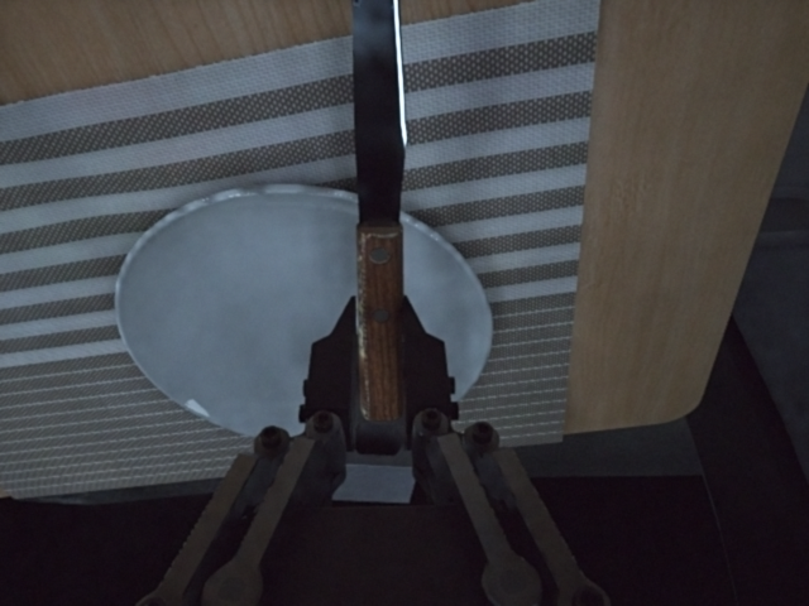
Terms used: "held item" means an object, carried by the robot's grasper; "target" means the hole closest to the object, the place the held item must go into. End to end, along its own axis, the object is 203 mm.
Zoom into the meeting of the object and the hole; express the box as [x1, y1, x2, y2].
[240, 290, 470, 520]
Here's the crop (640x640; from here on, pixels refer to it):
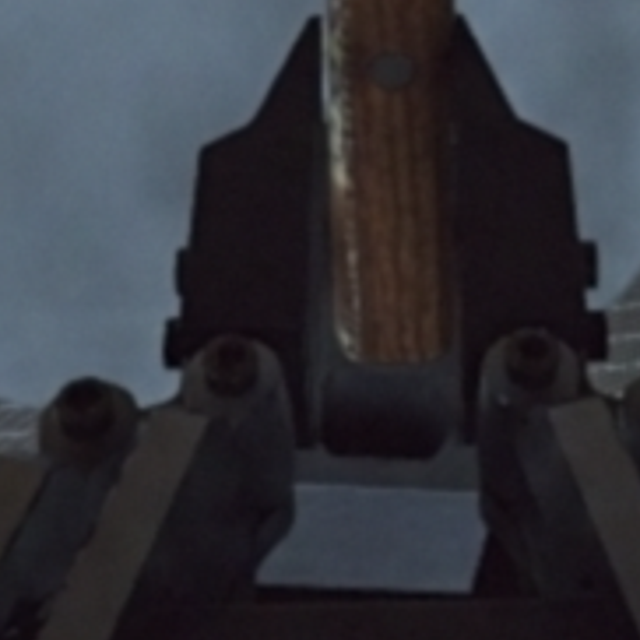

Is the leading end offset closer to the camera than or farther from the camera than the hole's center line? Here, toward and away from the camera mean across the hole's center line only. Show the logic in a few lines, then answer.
Leading end at [396, 338], hole at [381, 414]
Gap along the axis ≈ 27.2 mm
Pushed straight in, it lands at [379, 431]
Its miss has a component of 16.8 px closer to the camera
Scale that way ≈ 5.02 px/mm
Offset = 16.8 / 5.02 = 3.3 mm
Answer: Closer

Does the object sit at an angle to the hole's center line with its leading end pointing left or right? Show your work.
Leading end at [396, 338]
50 mm back along its center line: [393, 114]
If it were straight, that would be at [436, 125]
The difference has a component of 44.2 px left
At about 7.26 px/mm, that's 44.2 / 7.26 = 6.1 mm
Its rear end leans asin(6.1 / 50) = 7° that way, so its leading end points right
Answer: Right

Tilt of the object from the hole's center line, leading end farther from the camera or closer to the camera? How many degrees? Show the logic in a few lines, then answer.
If it were straight, the object would be seen about 36° from end-on
It's seen about 37° from end-on
Its rear end leans 37 - 36 = 1° farther from the camera, so its leading end points closer to the camera
Answer: Closer, 1 degree
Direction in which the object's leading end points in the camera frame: [-0.02, 0.75, 0.66]
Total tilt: 7 degrees
